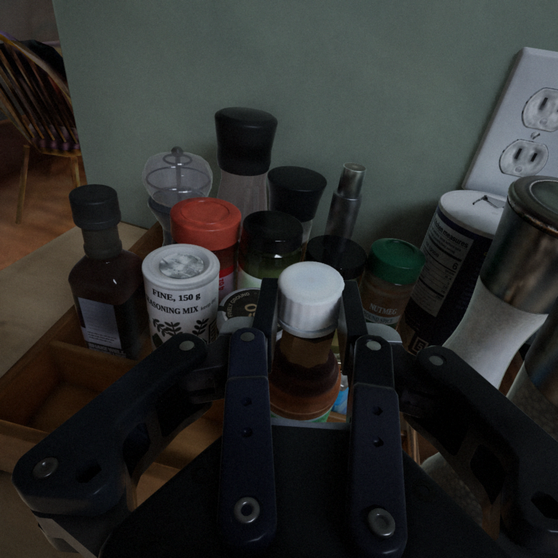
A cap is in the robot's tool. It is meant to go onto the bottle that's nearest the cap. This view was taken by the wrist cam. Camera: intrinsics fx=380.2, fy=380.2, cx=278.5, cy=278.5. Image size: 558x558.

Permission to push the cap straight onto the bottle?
No. Swing the cap's tail end 5° right and 4° farther from the camera, pivoting on its leading end. Move the cap 2.2 mm right. Then push it straight on.
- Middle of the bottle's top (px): (310, 323)
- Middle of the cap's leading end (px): (308, 312)
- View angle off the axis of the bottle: 47°
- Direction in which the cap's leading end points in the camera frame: [-0.01, 0.76, 0.65]
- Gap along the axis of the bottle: 5.8 mm
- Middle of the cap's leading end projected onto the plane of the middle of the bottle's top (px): (306, 322)
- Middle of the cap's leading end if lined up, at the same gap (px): (312, 313)
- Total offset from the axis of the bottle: 2.2 mm
